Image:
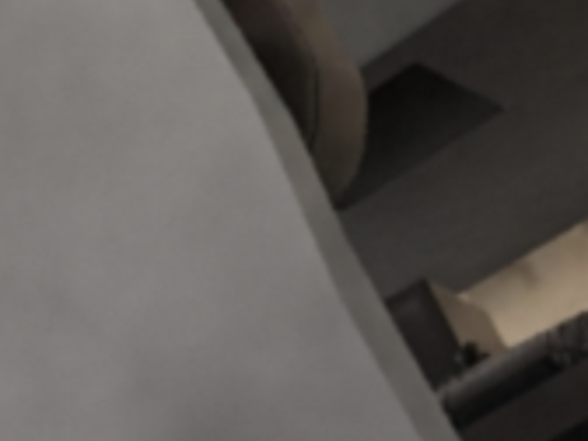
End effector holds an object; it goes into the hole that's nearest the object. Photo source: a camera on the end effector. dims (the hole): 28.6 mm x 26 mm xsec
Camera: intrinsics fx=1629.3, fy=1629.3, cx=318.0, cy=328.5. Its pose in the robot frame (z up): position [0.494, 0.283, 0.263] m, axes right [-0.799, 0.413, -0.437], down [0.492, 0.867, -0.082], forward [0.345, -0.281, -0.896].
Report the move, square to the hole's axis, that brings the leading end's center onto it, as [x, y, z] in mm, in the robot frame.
[-10.6, 0.2, -3.7]
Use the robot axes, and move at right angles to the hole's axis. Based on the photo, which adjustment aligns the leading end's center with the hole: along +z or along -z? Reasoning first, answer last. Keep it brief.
Move right ≈ 11.3 mm, along [-0.95, 0.02, -0.31]
Move farther from the camera ≈ 0.2 mm, along [0.31, -0.01, -0.95]
z: 11.3 × -0.31 + 0.2 × -0.95 = -3.7 mm
Answer: -z
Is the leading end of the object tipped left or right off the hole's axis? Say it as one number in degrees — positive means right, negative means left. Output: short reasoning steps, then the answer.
Leading end at [368, 342]
10 mm back along its center line: [403, 416]
If it were straight, that would be at [403, 416]
The difference has a component of 0.6 px right
At about 8.45 px/mm, that's 0.6 / 8.45 = 0.1 mm
Its back end leans asin(0.1 / 10) = 1° that way, so its leading end points left
Answer: -1
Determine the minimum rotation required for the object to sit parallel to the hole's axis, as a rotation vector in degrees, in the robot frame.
[0, 0, 0]
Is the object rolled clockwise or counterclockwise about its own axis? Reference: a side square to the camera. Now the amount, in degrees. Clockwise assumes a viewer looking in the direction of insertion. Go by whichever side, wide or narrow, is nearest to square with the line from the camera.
14 degrees counterclockwise
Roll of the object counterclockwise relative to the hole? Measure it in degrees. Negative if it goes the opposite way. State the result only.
-8
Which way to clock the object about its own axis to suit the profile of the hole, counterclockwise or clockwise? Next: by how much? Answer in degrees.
8 degrees counterclockwise
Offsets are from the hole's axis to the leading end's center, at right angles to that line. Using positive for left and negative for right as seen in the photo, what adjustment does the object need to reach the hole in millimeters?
-11.3 mm
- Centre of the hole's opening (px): [376, 142]
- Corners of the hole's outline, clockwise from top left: [236, 179], [415, 61], [506, 108], [344, 211]
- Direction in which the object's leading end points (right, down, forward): [-0.40, -0.87, 0.27]
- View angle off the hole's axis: 69 degrees
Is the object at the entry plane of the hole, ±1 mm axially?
No
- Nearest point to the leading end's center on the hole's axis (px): [454, 303]
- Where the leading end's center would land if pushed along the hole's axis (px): [294, 181]
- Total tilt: 0 degrees
